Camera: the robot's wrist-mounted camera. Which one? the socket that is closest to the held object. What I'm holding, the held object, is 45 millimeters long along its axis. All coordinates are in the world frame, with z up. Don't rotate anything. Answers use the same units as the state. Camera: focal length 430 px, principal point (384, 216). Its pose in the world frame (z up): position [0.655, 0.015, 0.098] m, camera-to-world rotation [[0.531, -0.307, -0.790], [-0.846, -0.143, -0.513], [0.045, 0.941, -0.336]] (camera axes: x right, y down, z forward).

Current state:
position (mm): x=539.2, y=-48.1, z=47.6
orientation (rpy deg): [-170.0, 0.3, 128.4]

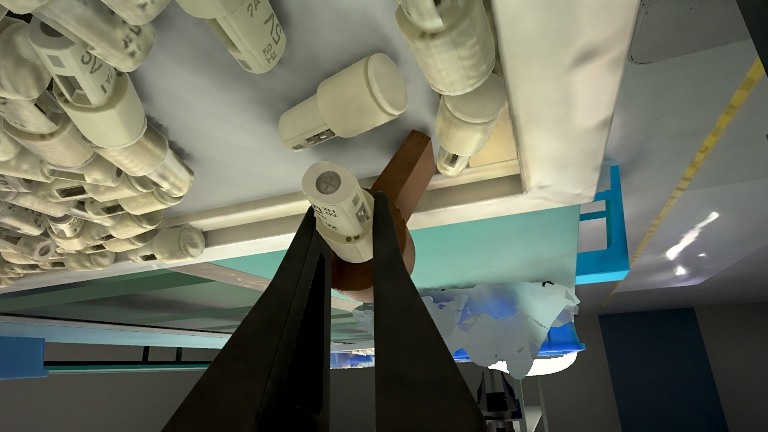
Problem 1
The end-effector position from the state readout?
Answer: x=539.2, y=-48.1, z=47.6
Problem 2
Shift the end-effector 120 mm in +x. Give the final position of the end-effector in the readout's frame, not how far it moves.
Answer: x=659.2, y=-48.1, z=47.6
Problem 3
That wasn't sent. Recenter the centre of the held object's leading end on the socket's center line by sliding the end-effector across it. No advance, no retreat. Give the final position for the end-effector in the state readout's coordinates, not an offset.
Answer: x=536.2, y=-44.8, z=43.9
